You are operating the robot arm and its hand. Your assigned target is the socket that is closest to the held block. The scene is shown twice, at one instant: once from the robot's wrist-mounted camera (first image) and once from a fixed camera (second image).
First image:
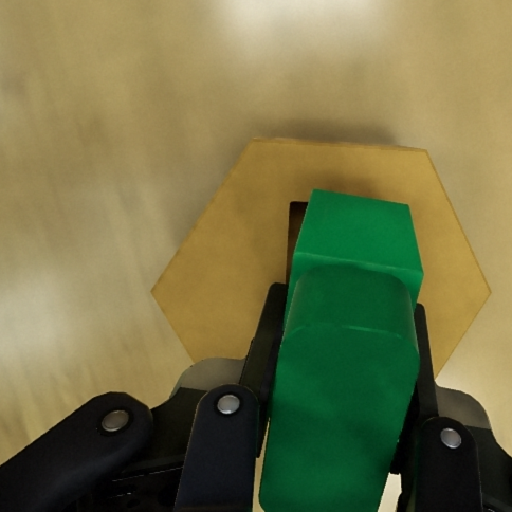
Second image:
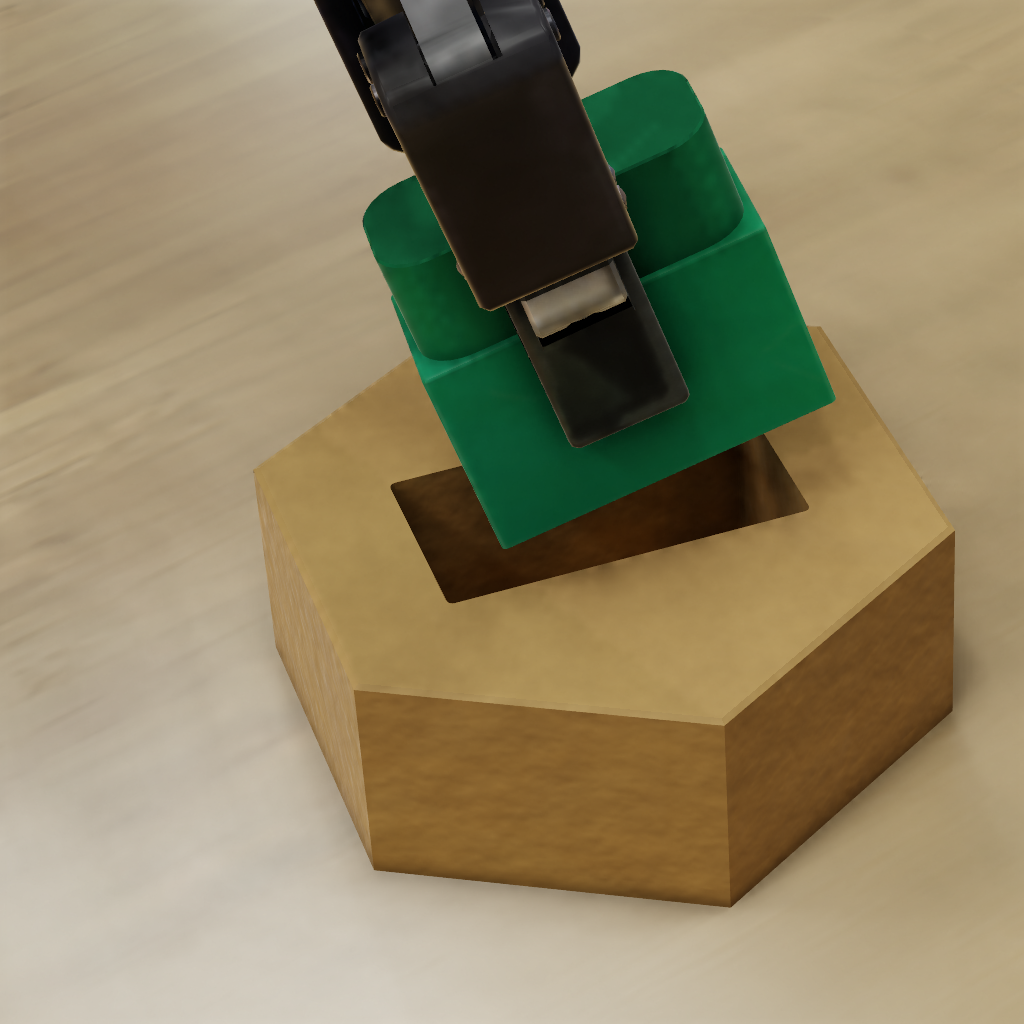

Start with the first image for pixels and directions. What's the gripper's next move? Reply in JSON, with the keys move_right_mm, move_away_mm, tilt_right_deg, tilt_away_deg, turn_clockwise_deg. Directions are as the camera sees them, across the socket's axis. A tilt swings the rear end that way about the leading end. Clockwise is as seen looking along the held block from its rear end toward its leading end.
{"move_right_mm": -5.2, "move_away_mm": 8.1, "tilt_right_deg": 14, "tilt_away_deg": -12, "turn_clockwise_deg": -5}
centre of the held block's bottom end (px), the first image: x=344, y=280
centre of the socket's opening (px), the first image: x=333, y=292
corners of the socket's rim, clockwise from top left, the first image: x=289, y=201, x=386, y=204, x=373, y=377, x=280, y=380
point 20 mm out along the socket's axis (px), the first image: x=339, y=315
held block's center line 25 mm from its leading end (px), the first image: x=341, y=331
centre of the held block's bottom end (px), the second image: x=649, y=430
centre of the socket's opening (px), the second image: x=598, y=496
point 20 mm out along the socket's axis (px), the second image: x=592, y=408
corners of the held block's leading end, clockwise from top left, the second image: x=468, y=459, x=790, y=314, x=837, y=401, x=503, y=551
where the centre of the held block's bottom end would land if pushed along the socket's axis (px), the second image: x=652, y=490
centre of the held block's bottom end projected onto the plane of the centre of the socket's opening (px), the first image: x=340, y=267

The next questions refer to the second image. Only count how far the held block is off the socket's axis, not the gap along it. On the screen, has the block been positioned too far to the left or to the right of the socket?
It has been positioned too far to the right.
